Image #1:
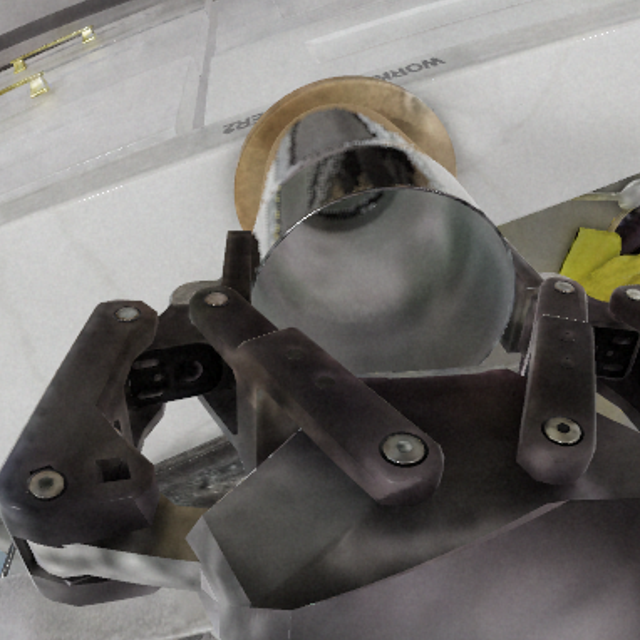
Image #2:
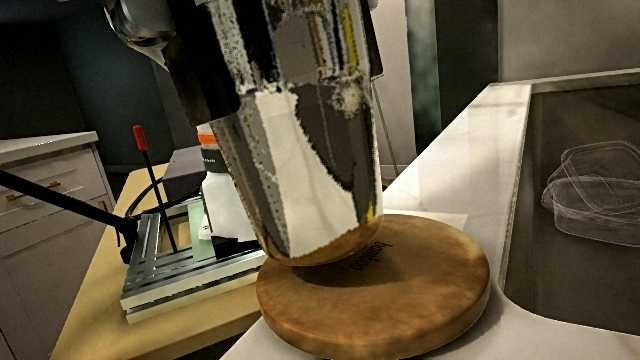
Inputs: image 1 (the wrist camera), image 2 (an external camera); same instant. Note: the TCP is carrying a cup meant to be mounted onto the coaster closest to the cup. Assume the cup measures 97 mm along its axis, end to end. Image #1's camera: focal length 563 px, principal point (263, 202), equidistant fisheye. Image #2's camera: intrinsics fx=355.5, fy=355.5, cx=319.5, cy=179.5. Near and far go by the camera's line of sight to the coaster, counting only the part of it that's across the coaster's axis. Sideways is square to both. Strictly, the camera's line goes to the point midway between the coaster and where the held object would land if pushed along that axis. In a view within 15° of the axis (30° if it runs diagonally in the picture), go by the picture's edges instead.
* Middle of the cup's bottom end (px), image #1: (336, 166)
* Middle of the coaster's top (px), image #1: (349, 192)
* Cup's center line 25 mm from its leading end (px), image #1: (345, 191)
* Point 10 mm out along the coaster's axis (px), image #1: (354, 203)
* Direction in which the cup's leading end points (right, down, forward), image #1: [-0.01, -0.41, 0.91]
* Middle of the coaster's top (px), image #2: (366, 258)
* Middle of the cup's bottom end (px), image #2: (325, 239)
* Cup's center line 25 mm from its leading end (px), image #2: (311, 188)
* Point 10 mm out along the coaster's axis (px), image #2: (363, 237)
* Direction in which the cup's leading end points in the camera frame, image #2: [0.24, 0.93, 0.27]
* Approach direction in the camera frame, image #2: [0.16, 0.94, 0.29]
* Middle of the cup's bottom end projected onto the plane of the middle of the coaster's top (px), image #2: (327, 256)
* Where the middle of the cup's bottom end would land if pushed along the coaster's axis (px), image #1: (332, 158)

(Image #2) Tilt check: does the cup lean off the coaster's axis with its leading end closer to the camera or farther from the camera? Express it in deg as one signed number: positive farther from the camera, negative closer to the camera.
-1

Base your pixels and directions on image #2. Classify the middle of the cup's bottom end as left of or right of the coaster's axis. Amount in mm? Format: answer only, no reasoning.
16.7 mm left

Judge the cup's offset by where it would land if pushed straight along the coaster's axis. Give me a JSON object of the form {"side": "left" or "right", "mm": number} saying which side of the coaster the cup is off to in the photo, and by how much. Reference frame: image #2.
{"side": "left", "mm": 16.7}

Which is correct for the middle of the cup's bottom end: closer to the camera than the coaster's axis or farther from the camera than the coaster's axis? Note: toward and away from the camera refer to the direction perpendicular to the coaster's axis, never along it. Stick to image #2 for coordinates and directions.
Farther

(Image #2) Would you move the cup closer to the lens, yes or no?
Yes

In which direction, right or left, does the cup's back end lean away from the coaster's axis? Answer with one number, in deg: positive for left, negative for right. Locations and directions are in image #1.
1

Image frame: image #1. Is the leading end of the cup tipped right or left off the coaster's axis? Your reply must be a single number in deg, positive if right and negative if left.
1

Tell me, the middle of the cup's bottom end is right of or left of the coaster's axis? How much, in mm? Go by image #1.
0.9 mm left

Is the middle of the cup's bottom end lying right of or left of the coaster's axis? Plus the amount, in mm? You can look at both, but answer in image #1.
0.9 mm left
